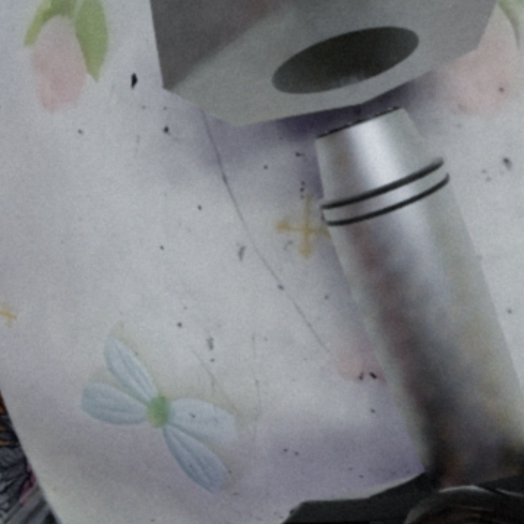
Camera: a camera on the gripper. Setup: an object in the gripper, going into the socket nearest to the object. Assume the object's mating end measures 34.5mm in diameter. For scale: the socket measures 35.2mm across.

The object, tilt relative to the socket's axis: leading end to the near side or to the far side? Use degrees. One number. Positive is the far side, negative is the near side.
-11
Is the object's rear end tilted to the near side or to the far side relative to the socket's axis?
far side
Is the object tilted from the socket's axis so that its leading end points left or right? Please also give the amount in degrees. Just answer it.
3° left
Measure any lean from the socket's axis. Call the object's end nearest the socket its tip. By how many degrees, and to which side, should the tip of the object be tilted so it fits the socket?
3° to the right
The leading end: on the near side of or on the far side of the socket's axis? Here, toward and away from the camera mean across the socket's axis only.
far side
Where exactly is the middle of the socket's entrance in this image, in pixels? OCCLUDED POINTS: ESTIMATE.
(346, 63)
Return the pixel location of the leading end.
(358, 120)
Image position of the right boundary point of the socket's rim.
(418, 41)
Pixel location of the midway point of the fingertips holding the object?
(498, 469)
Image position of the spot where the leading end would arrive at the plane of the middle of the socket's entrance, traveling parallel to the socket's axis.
(346, 83)
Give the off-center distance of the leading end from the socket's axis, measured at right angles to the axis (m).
0.0147
